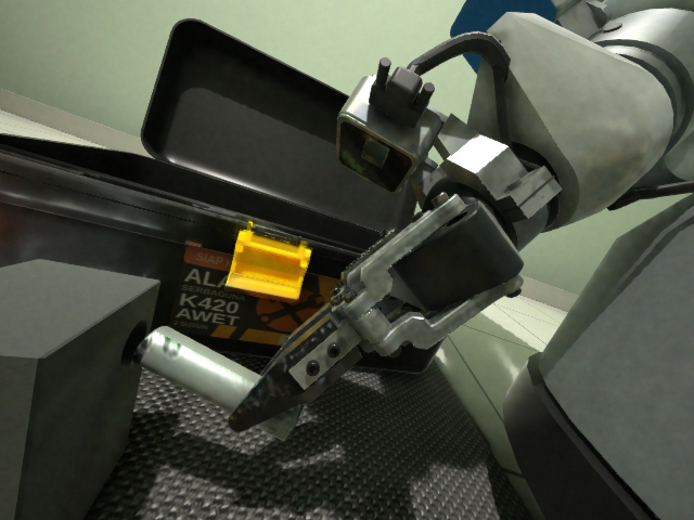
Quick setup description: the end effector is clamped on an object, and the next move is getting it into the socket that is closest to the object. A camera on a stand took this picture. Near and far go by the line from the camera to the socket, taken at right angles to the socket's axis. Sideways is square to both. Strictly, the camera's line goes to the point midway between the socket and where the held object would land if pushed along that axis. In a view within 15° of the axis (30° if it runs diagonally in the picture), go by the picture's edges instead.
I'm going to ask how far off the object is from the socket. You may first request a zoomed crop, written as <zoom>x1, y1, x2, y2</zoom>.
<zoom>80, 280, 280, 480</zoom>
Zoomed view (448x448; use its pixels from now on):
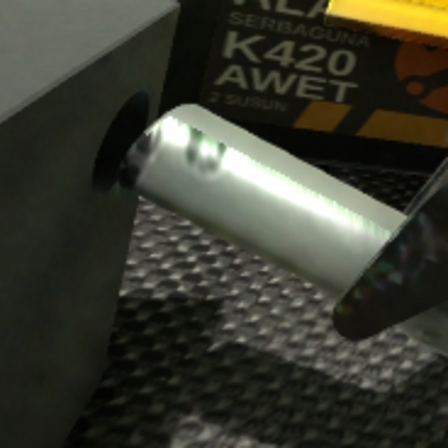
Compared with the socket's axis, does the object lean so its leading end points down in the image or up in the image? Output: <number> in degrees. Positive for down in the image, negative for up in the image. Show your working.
Leading end at [156, 142]
30 mm back along its center line: [295, 214]
If it were straight, that would be at [323, 158]
The difference has a component of 57.8 px down in the image
At about 5.43 px/mm, that's 57.8 / 5.43 = 10.6 mm
Its back end leans asin(10.6 / 30) = 21° that way, so its leading end points up in the image
So: -21
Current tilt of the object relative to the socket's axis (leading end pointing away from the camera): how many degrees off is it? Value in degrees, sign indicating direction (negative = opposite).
7
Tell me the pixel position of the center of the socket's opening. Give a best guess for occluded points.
[122, 140]
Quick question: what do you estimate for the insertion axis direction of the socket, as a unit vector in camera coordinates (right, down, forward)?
[-0.91, -0.24, -0.34]
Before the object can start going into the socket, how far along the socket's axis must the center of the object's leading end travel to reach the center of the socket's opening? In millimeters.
5.3 mm
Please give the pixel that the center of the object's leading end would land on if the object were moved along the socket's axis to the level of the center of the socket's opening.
[123, 138]
